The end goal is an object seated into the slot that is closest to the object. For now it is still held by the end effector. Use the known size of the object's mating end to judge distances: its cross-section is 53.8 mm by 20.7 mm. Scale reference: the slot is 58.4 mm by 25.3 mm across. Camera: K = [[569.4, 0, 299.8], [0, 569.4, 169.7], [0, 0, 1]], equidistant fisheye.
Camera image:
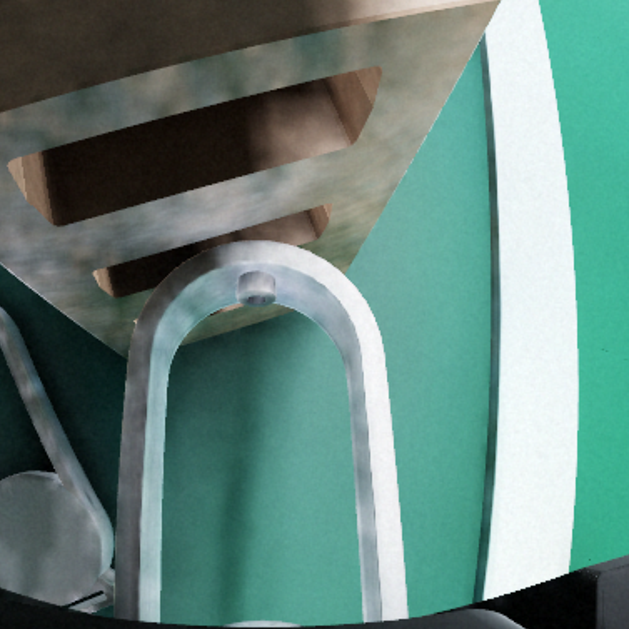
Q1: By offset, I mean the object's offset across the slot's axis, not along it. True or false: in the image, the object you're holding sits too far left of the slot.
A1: False

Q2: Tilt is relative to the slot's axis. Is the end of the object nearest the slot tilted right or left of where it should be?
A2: right

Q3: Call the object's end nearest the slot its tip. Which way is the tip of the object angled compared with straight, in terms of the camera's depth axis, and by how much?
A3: Away from the camera, 14°

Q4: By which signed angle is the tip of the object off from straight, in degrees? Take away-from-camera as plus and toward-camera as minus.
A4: +14°

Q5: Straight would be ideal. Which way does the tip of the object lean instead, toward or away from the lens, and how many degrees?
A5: Away from the lens, 14°
